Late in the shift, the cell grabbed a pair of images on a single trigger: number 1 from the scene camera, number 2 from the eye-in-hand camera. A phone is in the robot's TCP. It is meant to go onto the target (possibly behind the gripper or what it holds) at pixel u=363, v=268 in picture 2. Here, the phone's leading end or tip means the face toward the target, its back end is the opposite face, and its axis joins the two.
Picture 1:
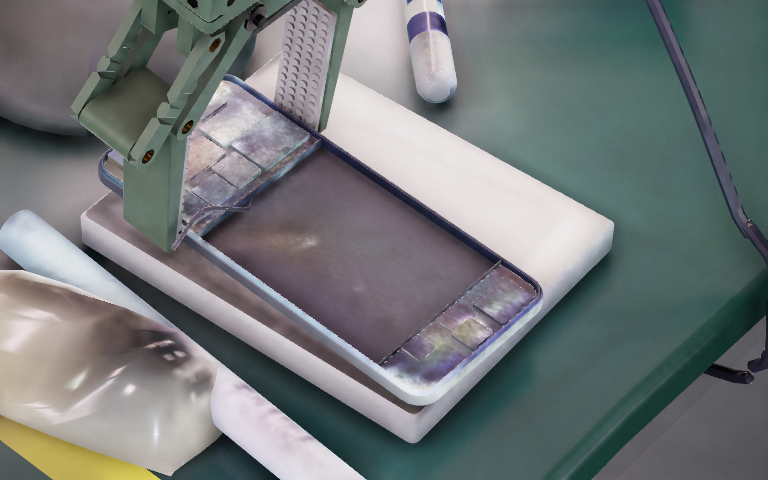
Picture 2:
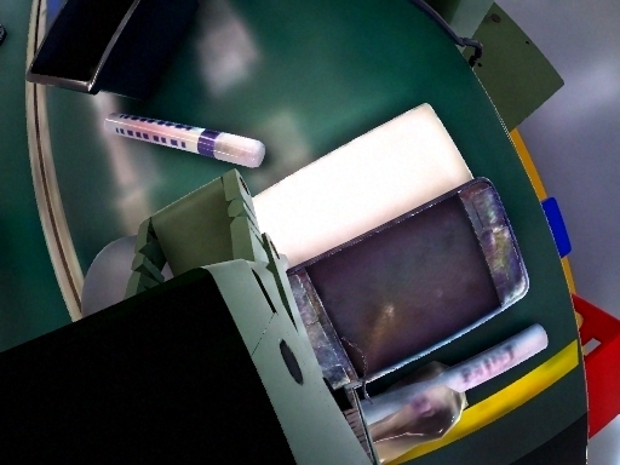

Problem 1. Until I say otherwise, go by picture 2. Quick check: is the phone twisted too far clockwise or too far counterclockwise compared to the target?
clockwise
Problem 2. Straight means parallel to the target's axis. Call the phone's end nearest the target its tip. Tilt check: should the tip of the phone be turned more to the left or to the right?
right
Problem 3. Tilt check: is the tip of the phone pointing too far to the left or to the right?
left
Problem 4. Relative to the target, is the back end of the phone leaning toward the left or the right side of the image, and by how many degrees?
Toward the right side, 2 degrees
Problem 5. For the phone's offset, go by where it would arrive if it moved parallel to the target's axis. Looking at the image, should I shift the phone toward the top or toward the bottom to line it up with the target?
Shift it toward the top of the image.
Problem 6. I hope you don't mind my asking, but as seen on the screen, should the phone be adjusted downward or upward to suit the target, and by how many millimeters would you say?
Upward, 17 mm
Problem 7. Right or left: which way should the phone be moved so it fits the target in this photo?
left
